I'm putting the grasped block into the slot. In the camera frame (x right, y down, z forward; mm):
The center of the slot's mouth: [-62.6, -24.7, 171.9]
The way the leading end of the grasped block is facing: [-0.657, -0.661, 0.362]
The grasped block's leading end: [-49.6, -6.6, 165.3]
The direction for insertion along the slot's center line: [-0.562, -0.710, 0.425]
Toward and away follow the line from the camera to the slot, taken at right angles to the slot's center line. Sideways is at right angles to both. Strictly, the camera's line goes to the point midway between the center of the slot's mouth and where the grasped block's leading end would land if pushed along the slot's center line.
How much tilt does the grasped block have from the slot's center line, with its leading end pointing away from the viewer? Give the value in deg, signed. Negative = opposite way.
-2
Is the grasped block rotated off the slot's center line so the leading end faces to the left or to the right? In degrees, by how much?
7 degrees left
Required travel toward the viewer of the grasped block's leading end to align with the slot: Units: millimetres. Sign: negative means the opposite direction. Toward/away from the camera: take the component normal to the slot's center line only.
3.7
